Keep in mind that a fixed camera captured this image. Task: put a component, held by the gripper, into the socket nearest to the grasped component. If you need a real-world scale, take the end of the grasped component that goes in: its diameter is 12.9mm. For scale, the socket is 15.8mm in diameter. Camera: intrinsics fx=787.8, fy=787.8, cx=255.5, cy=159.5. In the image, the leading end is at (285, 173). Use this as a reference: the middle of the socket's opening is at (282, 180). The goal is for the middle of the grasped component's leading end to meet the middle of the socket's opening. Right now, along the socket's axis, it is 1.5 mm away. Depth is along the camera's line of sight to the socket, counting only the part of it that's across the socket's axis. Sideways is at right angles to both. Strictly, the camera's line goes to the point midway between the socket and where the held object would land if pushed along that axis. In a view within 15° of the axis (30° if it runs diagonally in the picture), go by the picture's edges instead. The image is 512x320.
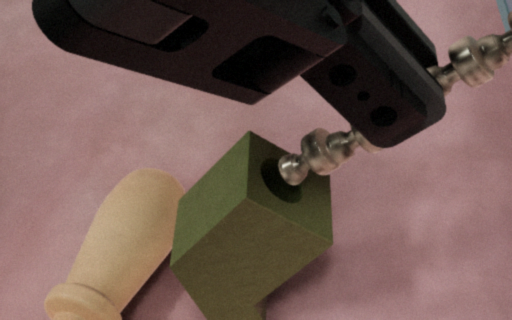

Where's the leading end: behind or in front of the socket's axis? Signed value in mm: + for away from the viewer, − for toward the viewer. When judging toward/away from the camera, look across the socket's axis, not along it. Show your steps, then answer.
Leading end at (285, 173), socket at (282, 180)
Gap along the axis ≈ 1.5 mm
Pushed straight in, it lands at (282, 176)
Its miss has a component of 3.1 px away from the viewer
Scale that way ≈ 1.95 px/mm
Offset = 3.1 / 1.95 = 1.6 mm
Final answer: 1.6
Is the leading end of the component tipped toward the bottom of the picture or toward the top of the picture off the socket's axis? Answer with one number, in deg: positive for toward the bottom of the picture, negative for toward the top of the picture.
-10
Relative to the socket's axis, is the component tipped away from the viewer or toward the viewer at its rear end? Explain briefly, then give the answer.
If it were straight, the component would be seen about 56° from end-on
It's seen about 62° from end-on
Its rear end leans 62 - 56 = 6° away from the viewer, so its leading end points toward the viewer
Final answer: Away
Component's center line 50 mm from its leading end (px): (431, 87)
